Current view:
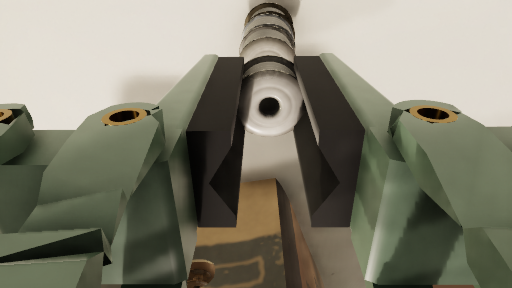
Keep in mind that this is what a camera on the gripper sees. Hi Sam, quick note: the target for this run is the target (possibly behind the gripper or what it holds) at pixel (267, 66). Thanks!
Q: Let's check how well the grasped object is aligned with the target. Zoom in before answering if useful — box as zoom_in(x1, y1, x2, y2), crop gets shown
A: zoom_in(170, 0, 350, 180)
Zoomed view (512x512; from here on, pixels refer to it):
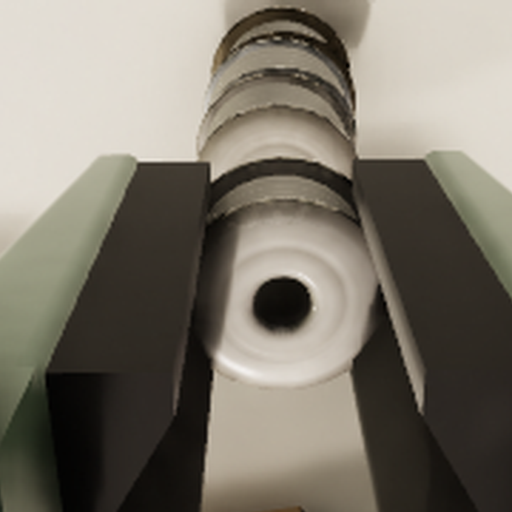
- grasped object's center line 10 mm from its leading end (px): (282, 295)
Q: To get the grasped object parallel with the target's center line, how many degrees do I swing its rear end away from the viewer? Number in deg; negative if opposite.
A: 4
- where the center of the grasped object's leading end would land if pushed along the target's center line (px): (276, 159)
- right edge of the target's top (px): (362, 185)
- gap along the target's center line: 21.5 mm
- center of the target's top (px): (277, 189)
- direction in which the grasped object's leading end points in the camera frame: [0.01, -0.60, 0.80]
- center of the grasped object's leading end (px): (280, 249)
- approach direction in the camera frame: [0.01, -0.66, 0.75]
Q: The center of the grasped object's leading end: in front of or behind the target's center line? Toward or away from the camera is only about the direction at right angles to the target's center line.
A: in front
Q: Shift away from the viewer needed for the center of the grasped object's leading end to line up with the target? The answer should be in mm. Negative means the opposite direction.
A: 4.2
